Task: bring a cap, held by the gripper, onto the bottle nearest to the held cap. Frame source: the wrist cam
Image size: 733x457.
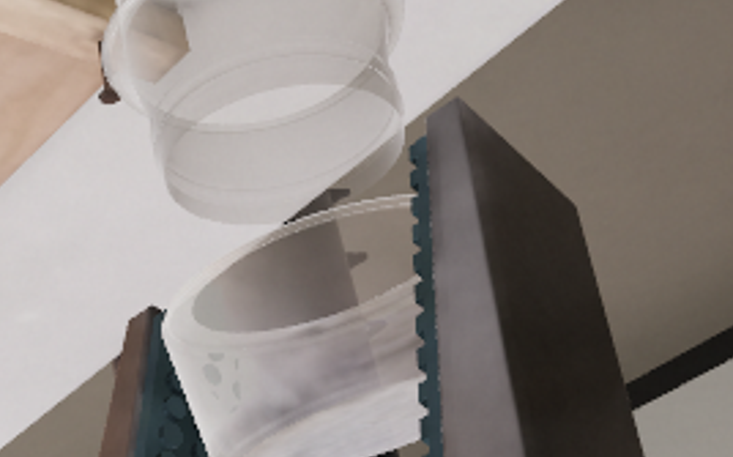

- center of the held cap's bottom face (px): [324, 275]
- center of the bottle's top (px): [282, 140]
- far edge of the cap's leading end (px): [334, 323]
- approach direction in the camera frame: [-0.24, -0.88, 0.42]
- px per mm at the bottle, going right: 7.6
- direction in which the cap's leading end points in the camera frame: [-0.32, -0.90, 0.29]
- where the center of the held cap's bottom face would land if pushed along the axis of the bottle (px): [289, 137]

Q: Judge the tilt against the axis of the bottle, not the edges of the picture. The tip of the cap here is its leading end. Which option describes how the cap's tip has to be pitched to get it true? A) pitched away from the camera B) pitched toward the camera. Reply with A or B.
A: A

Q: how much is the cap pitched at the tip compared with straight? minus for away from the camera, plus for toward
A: +7°

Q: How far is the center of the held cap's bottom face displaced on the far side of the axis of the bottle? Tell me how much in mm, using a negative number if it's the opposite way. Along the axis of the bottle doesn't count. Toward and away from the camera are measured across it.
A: -0.3

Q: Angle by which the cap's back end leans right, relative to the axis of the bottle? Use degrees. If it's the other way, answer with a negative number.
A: +5
